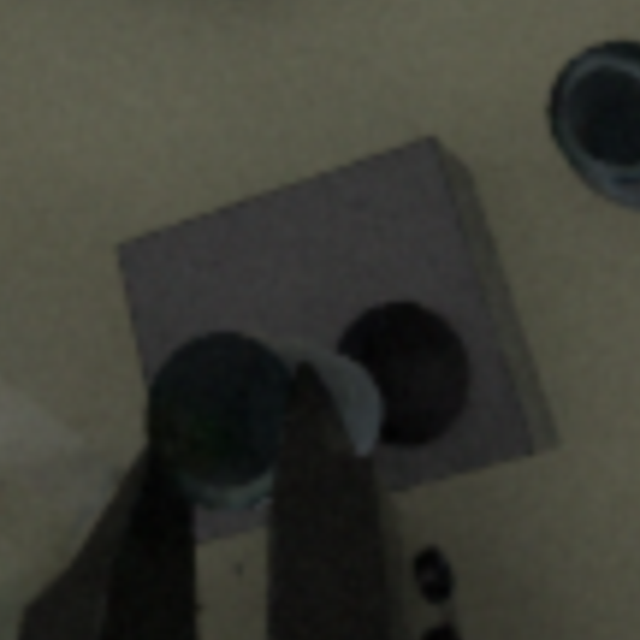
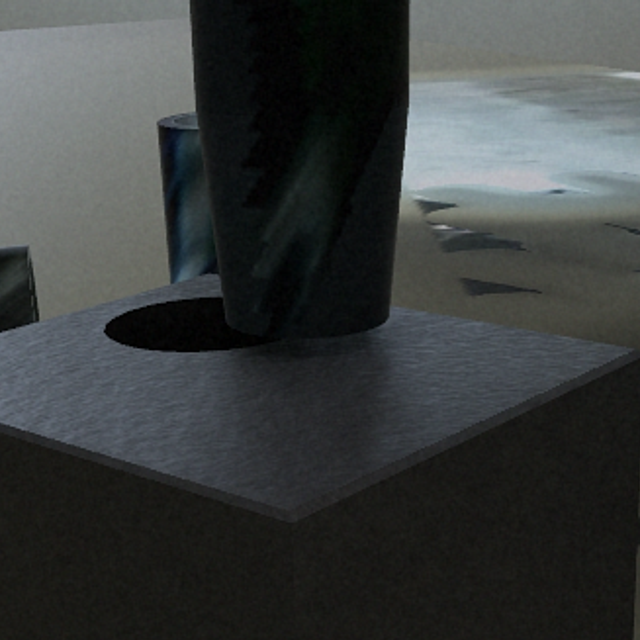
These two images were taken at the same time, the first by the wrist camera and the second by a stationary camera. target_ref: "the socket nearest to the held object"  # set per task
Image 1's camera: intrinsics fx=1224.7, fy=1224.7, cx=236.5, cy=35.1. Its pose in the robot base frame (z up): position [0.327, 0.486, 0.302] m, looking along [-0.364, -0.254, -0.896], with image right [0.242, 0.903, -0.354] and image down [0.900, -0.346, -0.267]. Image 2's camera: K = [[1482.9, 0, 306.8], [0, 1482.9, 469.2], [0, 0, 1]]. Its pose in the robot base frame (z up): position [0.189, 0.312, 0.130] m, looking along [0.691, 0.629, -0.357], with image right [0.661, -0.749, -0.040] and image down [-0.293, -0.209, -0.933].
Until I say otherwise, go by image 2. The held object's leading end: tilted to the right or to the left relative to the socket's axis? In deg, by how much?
left, 1°
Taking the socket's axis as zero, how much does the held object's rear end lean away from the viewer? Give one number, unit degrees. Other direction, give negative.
1
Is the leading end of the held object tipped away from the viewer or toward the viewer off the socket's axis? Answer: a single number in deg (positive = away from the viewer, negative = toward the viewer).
-1
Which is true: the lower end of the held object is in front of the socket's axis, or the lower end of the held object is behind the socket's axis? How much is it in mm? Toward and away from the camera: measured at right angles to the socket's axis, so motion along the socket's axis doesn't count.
in front, 7.4 mm
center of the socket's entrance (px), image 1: (400, 373)
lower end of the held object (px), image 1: (330, 410)
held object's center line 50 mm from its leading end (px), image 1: (228, 419)
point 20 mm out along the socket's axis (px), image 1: (371, 370)
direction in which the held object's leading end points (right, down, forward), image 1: [0.35, 0.25, 0.90]
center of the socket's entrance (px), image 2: (208, 322)
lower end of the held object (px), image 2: (307, 317)
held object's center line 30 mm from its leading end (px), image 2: (300, 46)
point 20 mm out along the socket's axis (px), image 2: (197, 154)
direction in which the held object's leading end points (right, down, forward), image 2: [0.02, 0.94, 0.35]
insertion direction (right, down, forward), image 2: [0.04, 0.93, 0.36]
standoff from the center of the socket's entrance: 2.0 mm
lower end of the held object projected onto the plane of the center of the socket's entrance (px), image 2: (308, 334)
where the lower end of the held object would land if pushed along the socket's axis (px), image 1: (333, 410)
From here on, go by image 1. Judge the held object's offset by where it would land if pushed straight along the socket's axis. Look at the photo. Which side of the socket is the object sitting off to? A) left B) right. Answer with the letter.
A
